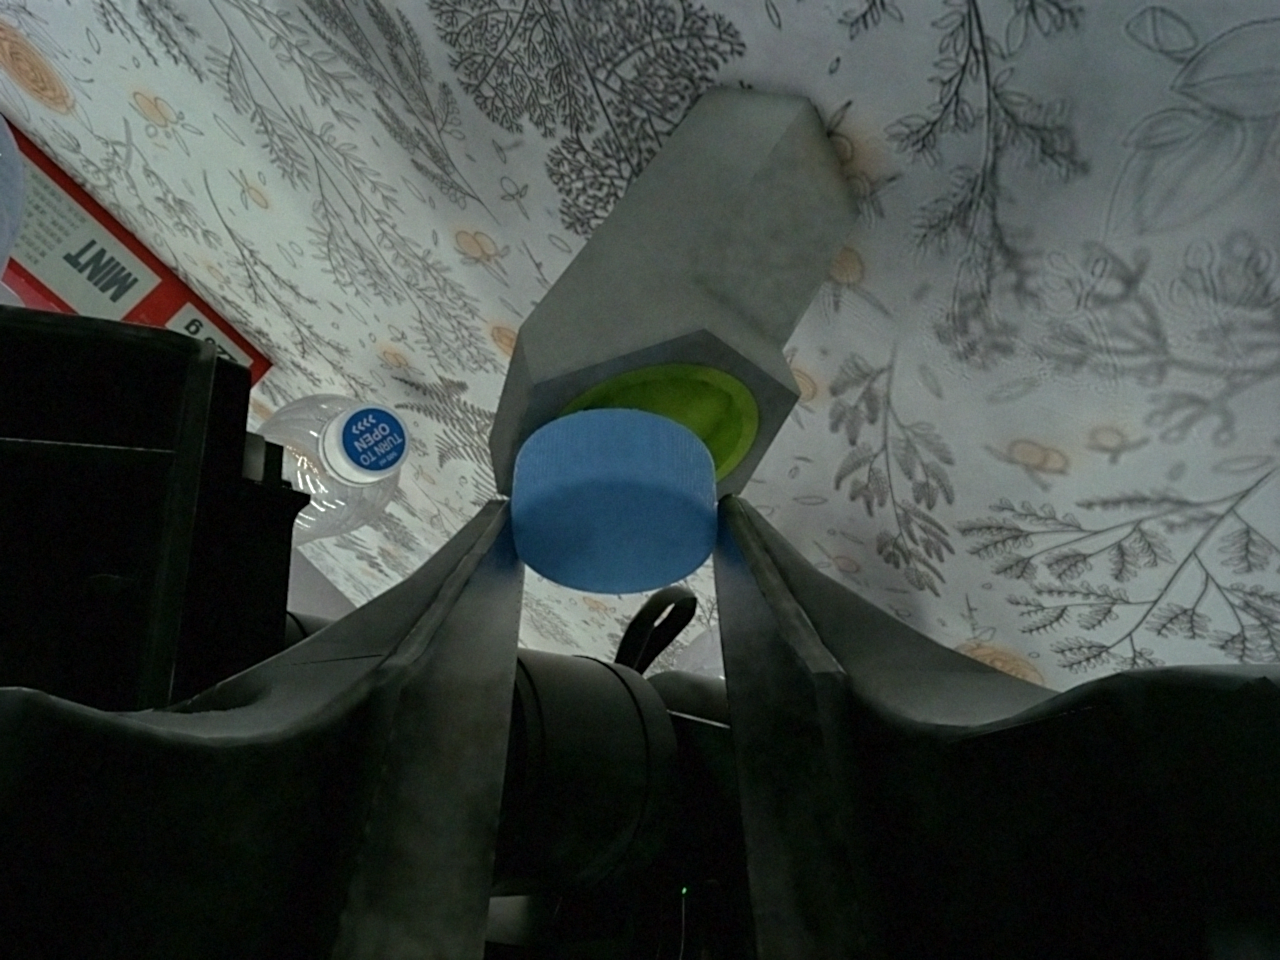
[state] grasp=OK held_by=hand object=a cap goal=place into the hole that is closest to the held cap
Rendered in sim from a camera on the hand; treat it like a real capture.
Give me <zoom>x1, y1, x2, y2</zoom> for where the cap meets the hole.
<zoom>350, 170, 830, 650</zoom>
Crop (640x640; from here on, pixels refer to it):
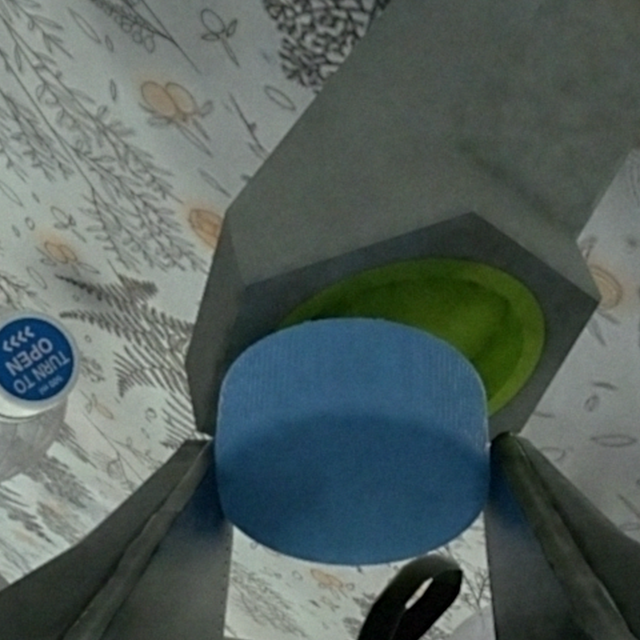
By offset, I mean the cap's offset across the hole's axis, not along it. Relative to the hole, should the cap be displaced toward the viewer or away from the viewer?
Away from the viewer
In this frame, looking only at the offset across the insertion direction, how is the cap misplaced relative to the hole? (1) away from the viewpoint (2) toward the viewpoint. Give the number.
2
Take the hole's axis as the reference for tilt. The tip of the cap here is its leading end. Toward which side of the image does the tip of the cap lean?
Right
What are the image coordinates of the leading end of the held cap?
(353, 405)
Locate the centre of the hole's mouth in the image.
(399, 368)
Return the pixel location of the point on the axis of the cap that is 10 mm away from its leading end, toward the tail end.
(352, 471)
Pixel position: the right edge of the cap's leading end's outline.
(484, 389)
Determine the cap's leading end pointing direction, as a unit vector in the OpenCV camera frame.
[0.00, -0.79, 0.62]
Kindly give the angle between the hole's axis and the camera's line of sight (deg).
52.4°
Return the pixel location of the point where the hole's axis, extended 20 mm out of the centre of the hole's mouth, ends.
(437, 488)
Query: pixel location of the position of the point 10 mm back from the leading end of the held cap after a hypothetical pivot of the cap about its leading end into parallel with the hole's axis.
(371, 470)
